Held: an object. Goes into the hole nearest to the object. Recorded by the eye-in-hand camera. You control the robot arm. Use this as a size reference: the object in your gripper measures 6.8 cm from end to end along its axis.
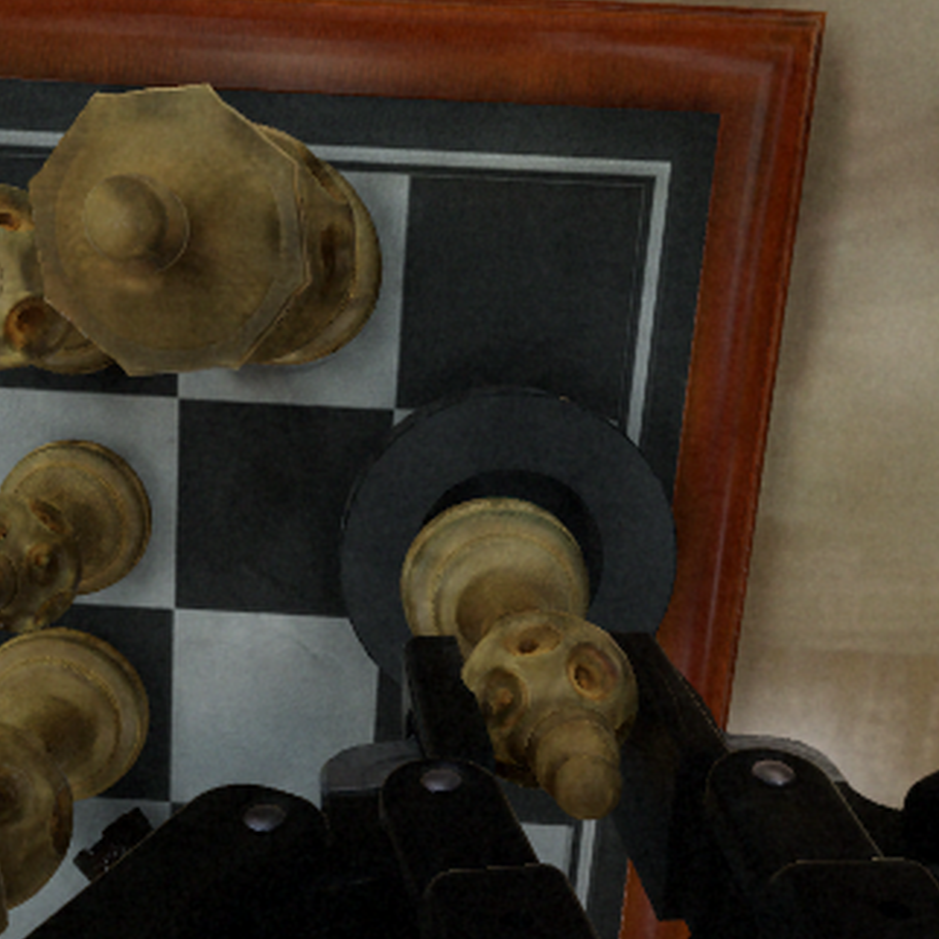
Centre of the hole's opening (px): (507, 563)
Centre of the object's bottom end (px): (489, 583)
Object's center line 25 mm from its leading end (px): (519, 645)
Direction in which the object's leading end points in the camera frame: [-0.04, -0.38, 0.92]
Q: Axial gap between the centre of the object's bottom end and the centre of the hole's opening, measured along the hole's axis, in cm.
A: Unclear from nearly end-on: about 1.1 to 3.4 cm. A look from the side would help.
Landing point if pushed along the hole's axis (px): (477, 556)
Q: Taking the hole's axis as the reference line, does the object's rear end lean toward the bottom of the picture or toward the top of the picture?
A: Down
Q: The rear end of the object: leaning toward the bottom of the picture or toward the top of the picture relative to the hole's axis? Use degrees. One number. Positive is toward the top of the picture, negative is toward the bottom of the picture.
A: -8
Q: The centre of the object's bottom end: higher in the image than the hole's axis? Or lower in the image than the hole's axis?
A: Higher
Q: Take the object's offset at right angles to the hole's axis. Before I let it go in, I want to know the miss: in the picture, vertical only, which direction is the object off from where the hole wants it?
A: Up
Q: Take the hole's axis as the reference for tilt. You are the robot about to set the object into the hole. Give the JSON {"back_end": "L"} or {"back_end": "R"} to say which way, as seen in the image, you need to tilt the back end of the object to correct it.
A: {"back_end": "L"}
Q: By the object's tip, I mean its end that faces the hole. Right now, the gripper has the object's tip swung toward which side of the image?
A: Left
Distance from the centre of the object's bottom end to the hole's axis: 0.5 cm
